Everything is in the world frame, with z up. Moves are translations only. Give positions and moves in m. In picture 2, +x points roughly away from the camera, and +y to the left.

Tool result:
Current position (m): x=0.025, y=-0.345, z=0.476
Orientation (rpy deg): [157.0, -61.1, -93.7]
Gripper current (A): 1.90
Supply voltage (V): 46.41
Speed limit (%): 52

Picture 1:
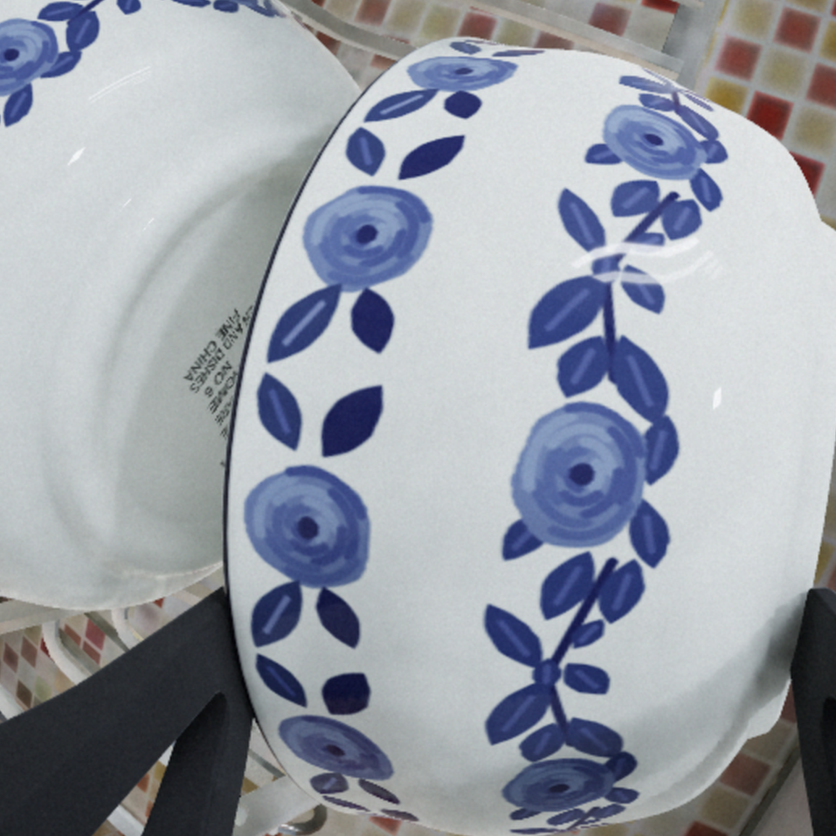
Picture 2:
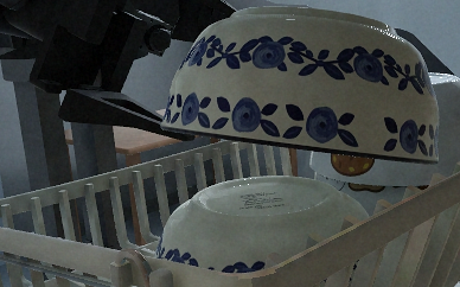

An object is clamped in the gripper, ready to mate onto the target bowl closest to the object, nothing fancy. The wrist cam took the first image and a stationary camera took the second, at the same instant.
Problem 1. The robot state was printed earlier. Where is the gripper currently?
x=0.025, y=-0.345, z=0.476
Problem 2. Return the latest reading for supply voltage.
46.41 V
